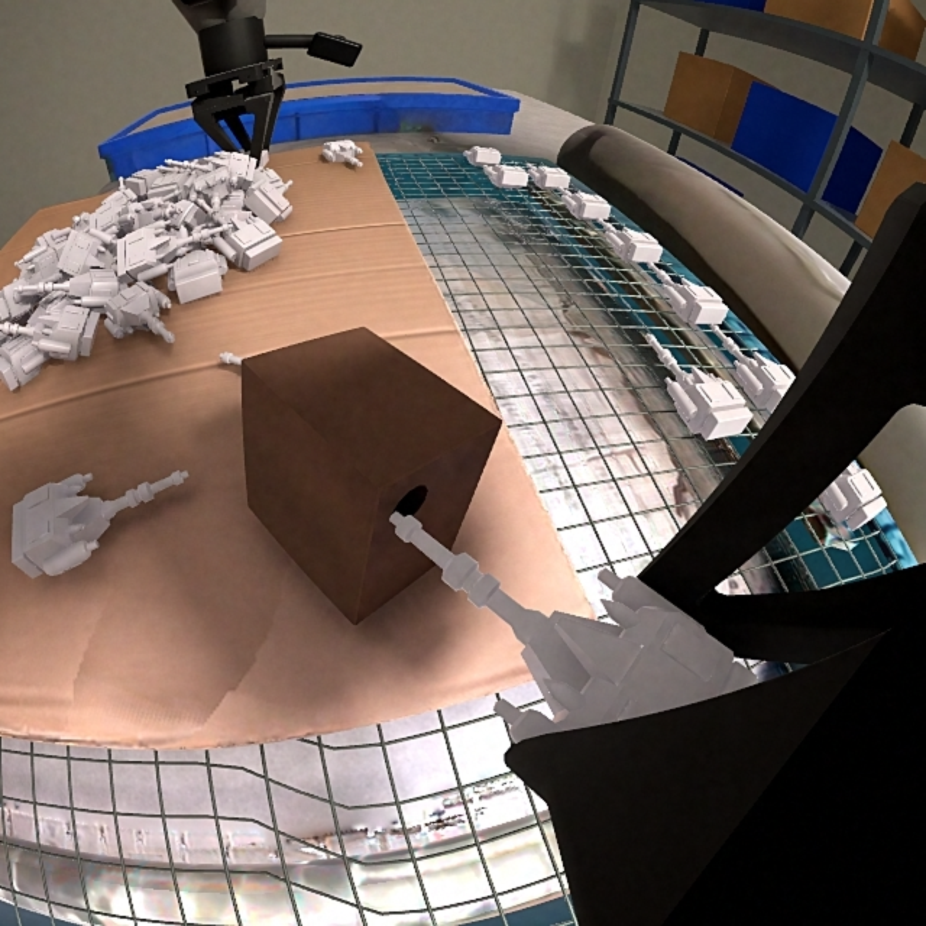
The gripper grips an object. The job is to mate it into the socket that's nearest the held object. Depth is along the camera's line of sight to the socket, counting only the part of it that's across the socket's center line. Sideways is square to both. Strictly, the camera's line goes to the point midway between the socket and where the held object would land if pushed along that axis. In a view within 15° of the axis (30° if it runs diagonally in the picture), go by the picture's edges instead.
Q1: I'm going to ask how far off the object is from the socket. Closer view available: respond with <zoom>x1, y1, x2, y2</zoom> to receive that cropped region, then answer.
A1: <zoom>260, 410, 510, 660</zoom>
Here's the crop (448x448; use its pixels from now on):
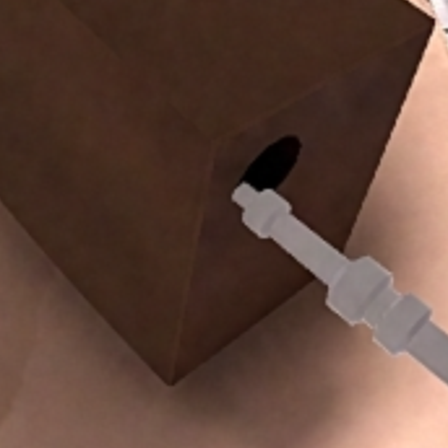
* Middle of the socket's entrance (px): (268, 172)
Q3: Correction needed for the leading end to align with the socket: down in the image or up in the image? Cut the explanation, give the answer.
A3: Up
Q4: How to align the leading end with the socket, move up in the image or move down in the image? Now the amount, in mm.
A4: 3.4 mm up
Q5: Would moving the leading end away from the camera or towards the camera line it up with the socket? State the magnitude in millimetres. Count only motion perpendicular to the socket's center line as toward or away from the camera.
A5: 6.1 mm away
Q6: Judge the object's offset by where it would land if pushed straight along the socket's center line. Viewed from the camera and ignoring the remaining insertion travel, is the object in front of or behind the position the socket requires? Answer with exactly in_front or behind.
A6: in_front
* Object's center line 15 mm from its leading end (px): (352, 284)
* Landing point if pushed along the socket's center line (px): (229, 181)
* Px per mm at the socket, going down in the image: 9.2
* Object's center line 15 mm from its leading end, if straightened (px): (349, 287)
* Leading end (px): (239, 191)
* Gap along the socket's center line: 1.6 mm
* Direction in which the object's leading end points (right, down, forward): [-0.76, -0.55, 0.35]
